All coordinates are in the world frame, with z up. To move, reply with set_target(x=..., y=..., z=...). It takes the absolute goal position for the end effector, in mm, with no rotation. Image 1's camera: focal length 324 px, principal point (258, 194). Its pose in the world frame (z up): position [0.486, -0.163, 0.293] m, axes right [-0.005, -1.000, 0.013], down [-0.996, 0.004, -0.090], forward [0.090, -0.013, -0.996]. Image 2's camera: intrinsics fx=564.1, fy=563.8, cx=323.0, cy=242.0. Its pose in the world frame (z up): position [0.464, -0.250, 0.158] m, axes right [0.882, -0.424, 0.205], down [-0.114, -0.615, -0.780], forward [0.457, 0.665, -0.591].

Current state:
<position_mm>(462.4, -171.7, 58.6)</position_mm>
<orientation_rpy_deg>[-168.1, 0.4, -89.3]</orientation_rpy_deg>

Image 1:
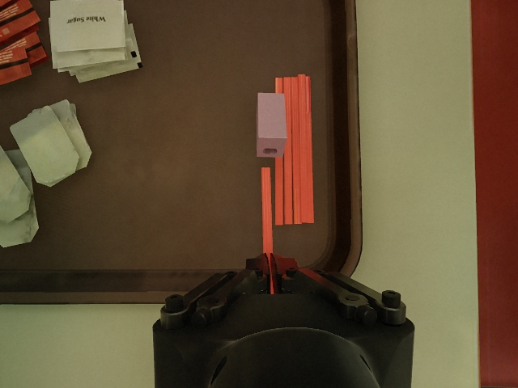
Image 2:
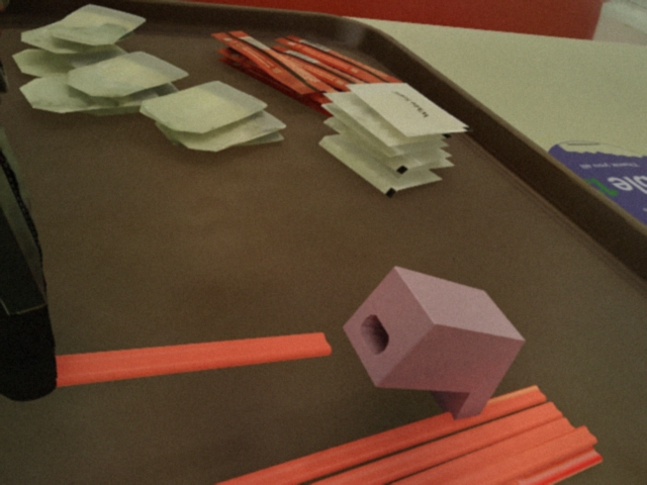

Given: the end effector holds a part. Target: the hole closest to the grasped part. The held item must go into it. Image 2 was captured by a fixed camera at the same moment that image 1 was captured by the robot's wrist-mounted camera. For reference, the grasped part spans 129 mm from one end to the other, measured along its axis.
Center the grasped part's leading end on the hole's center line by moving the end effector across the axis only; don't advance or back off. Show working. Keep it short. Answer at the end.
Now at (462.4, -171.7, 58.6)
Move by (3.2, -3.1, 7.3)
x: 462.4 + 3.2 = 465.6
y: -171.7 - 3.1 = -174.8
z: 58.6 + 7.3 = 65.9
Answer: set_target(x=465.6, y=-174.8, z=65.9)

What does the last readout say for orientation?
[-168.1, 0.4, -89.3]
